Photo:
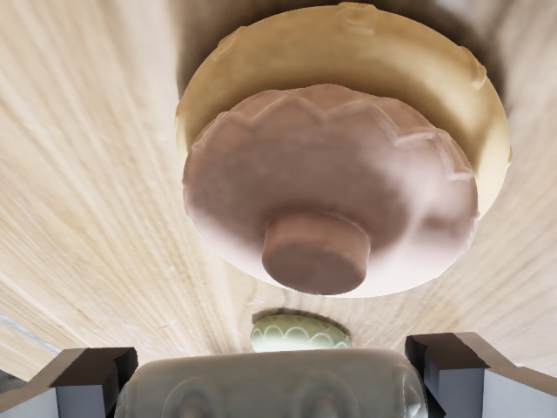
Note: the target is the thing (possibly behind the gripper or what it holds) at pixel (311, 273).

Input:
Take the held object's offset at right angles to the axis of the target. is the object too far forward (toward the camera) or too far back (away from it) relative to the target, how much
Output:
too far back, 3.1 mm

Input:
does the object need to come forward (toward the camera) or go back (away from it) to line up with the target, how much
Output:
forward, 3.1 mm

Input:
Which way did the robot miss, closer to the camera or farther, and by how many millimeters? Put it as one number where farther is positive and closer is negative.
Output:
+3.1 mm

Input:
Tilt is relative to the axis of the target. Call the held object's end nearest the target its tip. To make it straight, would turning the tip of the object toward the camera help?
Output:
No

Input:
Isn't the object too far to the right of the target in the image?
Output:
No

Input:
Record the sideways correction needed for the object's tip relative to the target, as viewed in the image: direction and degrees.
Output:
Right, 14°

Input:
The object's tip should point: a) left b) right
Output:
b
